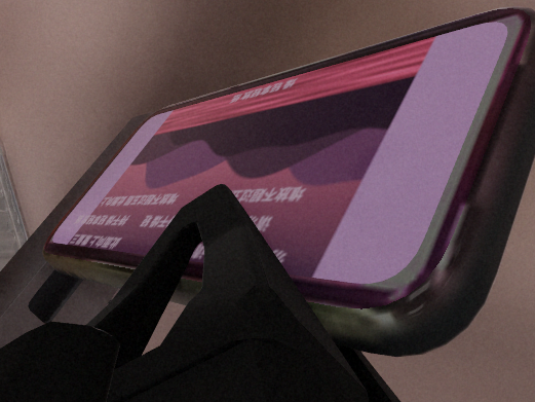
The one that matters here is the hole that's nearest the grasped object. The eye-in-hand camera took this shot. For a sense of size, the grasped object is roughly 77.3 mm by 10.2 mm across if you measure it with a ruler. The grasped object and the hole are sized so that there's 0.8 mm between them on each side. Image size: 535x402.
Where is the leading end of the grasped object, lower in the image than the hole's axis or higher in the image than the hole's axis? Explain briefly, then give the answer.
Leading end at (103, 184), hole at (104, 230)
Gap along the axis ≈ 0.6 mm
Pushed straight in, it lands at (103, 184)
Its miss has a component of 45.7 px toward the top of the picture
Scale that way ≈ 2.57 px/mm
Offset = 45.7 / 2.57 = 17.8 mm
So: higher
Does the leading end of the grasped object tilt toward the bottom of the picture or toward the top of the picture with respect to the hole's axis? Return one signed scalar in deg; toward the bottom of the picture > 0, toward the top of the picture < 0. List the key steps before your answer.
Leading end at (103, 184)
50 mm back along its center line: (166, 178)
If it were straight, that would be at (164, 181)
The difference has a component of 3.0 px toward the top of the picture
At about 3.08 px/mm, that's 3.0 / 3.08 = 1.0 mm
Its tail end leans asin(1.0 / 50) = 1° that way, so its leading end points toward the bottom of the picture
So: +1
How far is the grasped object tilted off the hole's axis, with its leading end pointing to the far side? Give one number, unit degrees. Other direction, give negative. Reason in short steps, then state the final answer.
Leading end at (103, 184)
50 mm back along its center line: (166, 178)
If it were straight, that would be at (164, 181)
The difference has a component of 2.0 px to the far side
At about 2.63 px/mm, that's 2.0 / 2.63 = 0.8 mm
Its tail end leans asin(0.8 / 50) = 1° that way, so its leading end points to the near side
So: -1
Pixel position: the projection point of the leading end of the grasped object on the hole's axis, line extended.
(104, 230)
